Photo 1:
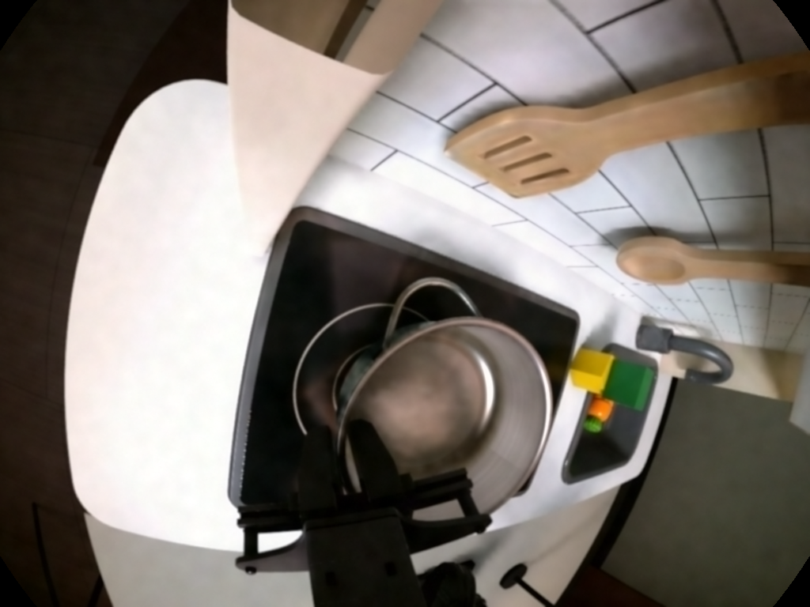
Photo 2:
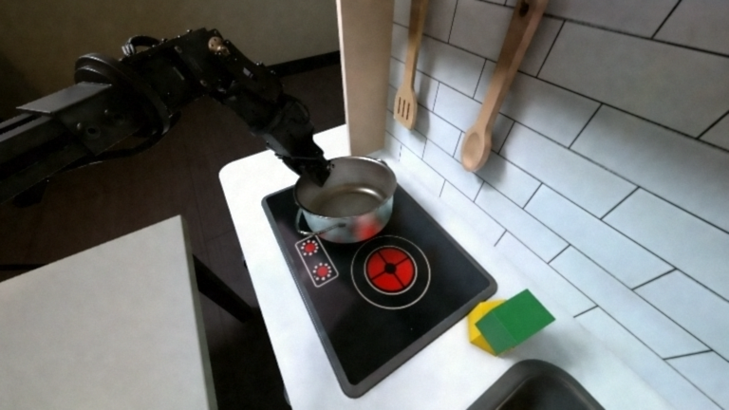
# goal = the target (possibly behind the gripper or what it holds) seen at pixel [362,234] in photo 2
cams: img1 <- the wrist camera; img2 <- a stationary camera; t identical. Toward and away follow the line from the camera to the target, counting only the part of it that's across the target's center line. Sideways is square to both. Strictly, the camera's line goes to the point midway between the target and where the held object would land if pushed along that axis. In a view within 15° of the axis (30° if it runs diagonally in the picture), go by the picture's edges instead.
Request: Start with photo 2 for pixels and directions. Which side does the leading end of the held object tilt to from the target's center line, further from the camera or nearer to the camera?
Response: nearer
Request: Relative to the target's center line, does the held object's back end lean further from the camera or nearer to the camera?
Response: further
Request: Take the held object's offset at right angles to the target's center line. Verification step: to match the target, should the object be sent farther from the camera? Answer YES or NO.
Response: NO
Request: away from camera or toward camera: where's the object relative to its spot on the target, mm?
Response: away from camera, 26.4 mm
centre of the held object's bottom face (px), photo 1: (422,407)
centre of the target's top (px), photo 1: (449,404)
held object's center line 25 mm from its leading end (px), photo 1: (438,421)
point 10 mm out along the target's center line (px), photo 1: (458,408)
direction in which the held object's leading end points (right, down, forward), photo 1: [-0.33, -0.03, 0.95]
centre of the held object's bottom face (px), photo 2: (349,214)
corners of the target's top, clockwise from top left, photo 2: (264,198), (367,157), (492,283), (351,388)
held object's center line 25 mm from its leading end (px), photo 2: (347,199)
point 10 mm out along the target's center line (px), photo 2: (362,230)
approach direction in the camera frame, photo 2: [0.01, 0.65, 0.76]
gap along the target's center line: 11.4 mm
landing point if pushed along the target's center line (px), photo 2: (350,219)
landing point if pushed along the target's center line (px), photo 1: (413,401)
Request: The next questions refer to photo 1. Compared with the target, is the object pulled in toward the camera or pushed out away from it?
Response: Pulled in
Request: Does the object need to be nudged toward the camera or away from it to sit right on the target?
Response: Away from it
